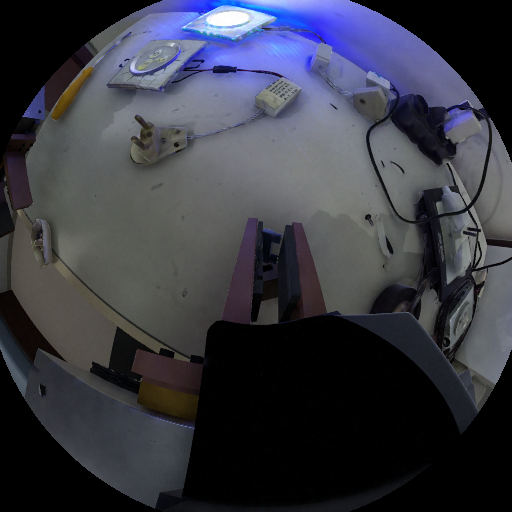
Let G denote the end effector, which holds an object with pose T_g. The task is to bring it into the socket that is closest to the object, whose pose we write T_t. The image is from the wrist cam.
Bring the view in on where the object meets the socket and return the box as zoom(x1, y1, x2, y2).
zoom(230, 190, 330, 290)
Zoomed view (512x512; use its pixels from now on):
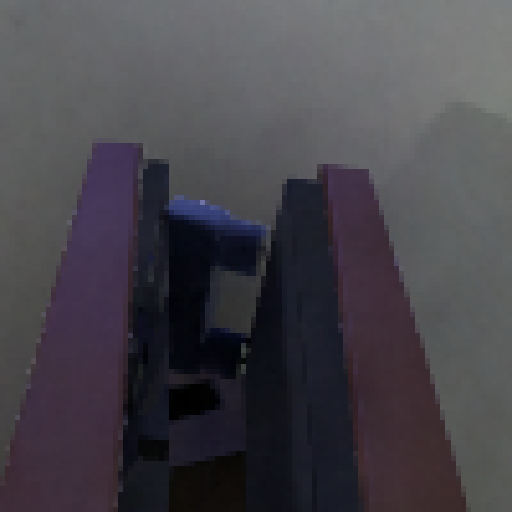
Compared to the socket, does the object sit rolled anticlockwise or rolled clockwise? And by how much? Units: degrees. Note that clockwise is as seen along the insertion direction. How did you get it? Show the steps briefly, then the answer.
Across its leading end, its midline runs from [149, 353] to [238, 381]
Matched to the socket, that would run from [147, 371] to [238, 363]
So it's rolled about 33° clockwise
Answer: Clockwise, 33°
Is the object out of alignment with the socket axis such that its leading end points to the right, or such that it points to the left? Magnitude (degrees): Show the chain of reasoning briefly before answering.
Leading end at [193, 367]
10 mm back along its center line: [205, 287]
If it were straight, that would be at [183, 284]
The difference has a component of 20.8 px to the right
At about 10.37 px/mm, that's 20.8 / 10.37 = 2.0 mm
Its tail end leans asin(2.0 / 10) = 12° that way, so its leading end points to the left
Answer: Left, 12°
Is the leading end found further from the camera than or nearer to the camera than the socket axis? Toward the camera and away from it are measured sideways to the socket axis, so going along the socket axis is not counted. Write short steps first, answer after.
Leading end at [193, 367], socket at [172, 403]
Gap along the axis ≈ 9.3 mm
Pushed straight in, it lands at [201, 436]
Its miss has a component of 36.3 px nearer to the camera
Scale that way ≈ 5.72 px/mm
Offset = 36.3 / 5.72 = 6.3 mm
Answer: Nearer
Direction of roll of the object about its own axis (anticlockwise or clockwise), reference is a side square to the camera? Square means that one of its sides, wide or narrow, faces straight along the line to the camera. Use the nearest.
Clockwise
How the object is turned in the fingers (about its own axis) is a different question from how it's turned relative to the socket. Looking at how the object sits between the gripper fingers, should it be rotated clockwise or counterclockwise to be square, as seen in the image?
Counterclockwise
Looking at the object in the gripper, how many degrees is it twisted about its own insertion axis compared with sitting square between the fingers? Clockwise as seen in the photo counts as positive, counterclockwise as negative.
19°
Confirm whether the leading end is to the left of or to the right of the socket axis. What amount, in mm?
Right, 2.7 mm
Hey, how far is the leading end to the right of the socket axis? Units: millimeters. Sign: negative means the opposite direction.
2.7
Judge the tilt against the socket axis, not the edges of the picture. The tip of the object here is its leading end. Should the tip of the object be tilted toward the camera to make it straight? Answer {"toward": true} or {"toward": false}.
{"toward": true}
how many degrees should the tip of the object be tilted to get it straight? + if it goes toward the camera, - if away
+4°
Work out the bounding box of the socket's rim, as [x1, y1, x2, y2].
[122, 378, 225, 430]
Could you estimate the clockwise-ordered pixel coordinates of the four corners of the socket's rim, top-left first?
[122, 398], [211, 378], [225, 408], [132, 430]
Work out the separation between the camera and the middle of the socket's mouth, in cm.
10.9 cm
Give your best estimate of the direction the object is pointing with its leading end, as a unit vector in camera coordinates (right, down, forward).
[-0.07, 0.78, 0.62]
